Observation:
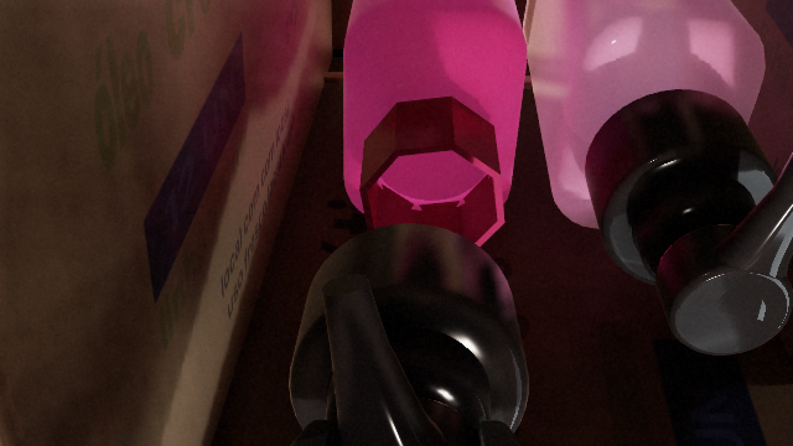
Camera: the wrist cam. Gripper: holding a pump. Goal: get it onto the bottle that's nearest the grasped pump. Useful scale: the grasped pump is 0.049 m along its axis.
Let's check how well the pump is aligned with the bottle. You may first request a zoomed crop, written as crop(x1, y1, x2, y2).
crop(210, 16, 640, 446)
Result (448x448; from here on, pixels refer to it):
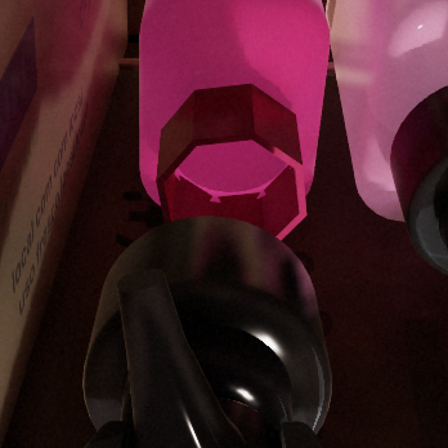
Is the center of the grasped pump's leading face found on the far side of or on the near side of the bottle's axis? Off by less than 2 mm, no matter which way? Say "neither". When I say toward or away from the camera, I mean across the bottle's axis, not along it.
neither
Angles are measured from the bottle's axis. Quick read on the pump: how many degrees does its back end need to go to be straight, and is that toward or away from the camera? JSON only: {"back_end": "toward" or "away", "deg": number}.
{"back_end": "away", "deg": 12.1}
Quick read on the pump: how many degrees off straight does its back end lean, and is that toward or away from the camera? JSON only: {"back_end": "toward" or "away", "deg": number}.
{"back_end": "toward", "deg": 12.1}
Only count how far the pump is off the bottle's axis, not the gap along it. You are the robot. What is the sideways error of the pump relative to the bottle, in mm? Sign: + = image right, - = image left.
-4.2 mm
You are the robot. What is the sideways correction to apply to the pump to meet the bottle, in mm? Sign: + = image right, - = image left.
+4.2 mm
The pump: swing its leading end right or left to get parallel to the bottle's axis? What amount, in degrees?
Right, 0.4 deg
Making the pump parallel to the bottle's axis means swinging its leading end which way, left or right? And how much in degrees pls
Right, 0.4 deg
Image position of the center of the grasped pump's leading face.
(208,316)
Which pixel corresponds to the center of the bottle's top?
(232,198)
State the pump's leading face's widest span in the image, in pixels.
217 px
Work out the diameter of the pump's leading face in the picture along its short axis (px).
190 px
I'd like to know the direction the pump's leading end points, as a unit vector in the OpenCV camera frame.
[0.02, -0.40, 0.92]
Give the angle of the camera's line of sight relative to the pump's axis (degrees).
29.8 deg
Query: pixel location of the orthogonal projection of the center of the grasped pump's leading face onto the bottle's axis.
(233,315)
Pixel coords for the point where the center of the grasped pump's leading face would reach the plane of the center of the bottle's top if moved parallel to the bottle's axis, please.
(210,199)
